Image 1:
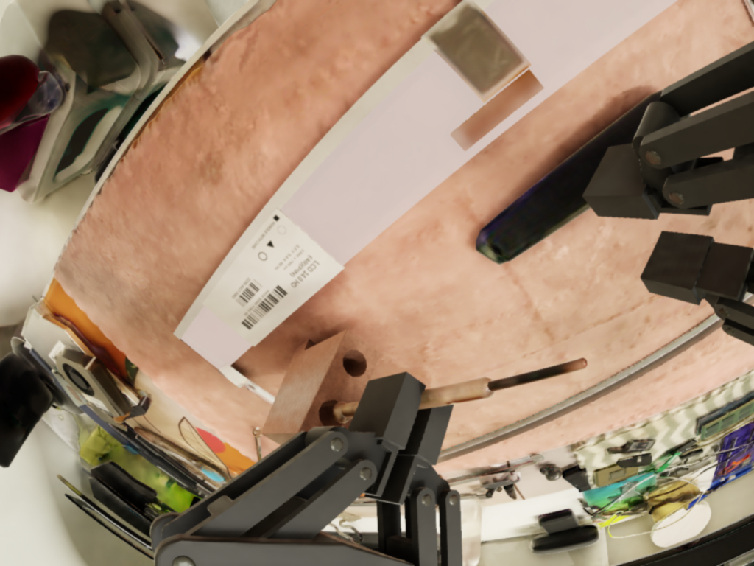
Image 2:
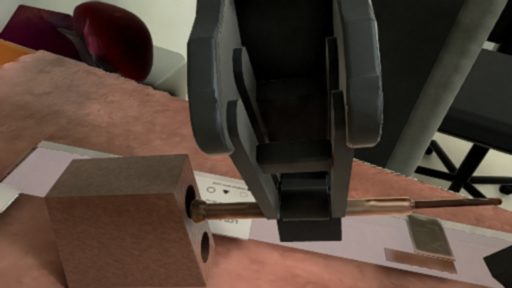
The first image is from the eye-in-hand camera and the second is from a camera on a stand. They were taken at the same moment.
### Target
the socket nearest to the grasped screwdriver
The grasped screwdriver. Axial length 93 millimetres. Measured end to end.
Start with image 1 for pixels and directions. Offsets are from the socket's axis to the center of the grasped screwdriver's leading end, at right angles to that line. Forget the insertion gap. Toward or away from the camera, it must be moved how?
Toward the camera
